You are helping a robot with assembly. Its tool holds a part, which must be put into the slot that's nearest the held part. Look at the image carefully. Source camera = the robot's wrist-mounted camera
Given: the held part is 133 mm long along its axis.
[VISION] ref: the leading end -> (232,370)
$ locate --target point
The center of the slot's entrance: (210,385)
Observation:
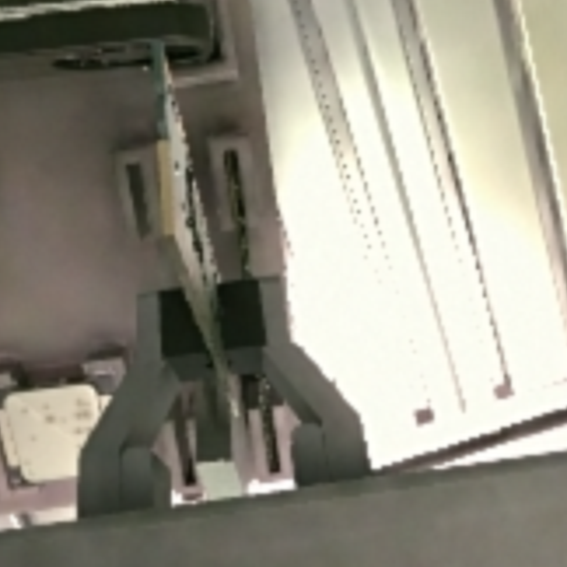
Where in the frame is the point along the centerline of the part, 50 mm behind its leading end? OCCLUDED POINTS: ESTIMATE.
(220,327)
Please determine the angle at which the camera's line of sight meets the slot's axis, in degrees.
30.8°
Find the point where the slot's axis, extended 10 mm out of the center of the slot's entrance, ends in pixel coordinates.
(205,370)
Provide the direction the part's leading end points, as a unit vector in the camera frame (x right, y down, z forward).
[0.01, 0.41, 0.91]
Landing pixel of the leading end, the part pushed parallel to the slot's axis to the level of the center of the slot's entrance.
(234,378)
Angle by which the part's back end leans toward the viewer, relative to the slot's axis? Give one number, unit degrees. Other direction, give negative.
+18.1
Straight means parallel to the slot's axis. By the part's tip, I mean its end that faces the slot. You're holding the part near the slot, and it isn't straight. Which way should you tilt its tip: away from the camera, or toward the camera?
toward
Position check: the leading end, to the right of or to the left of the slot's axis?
right
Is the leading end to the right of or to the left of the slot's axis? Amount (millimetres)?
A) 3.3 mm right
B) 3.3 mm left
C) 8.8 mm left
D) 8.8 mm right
D
